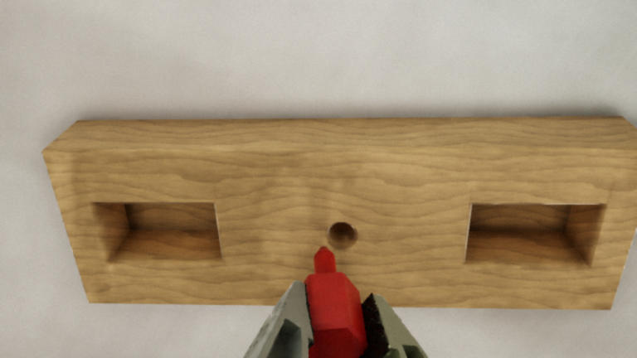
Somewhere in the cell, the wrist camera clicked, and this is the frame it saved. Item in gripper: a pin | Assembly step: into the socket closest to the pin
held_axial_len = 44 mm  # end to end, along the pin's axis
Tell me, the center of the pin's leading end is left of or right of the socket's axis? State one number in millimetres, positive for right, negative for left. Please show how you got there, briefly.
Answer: Leading end at (323, 249), socket at (341, 235)
Gap along the axis ≈ 3.9 mm
Pushed straight in, it lands at (324, 242)
Its miss has a component of 17.2 px left
Scale that way ≈ 2.98 px/mm
Offset = 17.2 / 2.98 = 5.8 mm
Answer: -5.8

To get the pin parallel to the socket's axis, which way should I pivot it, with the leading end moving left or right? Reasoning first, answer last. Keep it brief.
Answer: Leading end at (323, 249)
30 mm back along its center line: (328, 312)
If it were straight, that would be at (319, 313)
The difference has a component of 9.5 px right
At about 3.56 px/mm, that's 9.5 / 3.56 = 2.7 mm
Its rear end leans asin(2.7 / 30) = 5° that way, so its leading end points left
Answer: Right

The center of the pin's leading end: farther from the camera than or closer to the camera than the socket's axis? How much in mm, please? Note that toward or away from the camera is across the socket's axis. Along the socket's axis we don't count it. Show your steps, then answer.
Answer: Leading end at (323, 249), socket at (341, 235)
Gap along the axis ≈ 3.9 mm
Pushed straight in, it lands at (324, 242)
Its miss has a component of 7.8 px farther from the camera
Scale that way ≈ 2.45 px/mm
Offset = 7.8 / 2.45 = 3.2 mm
Answer: 3.2 mm farther
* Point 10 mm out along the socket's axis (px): (341, 254)
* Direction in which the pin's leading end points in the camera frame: [-0.04, -0.47, 0.88]
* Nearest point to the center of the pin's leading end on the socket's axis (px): (341, 242)
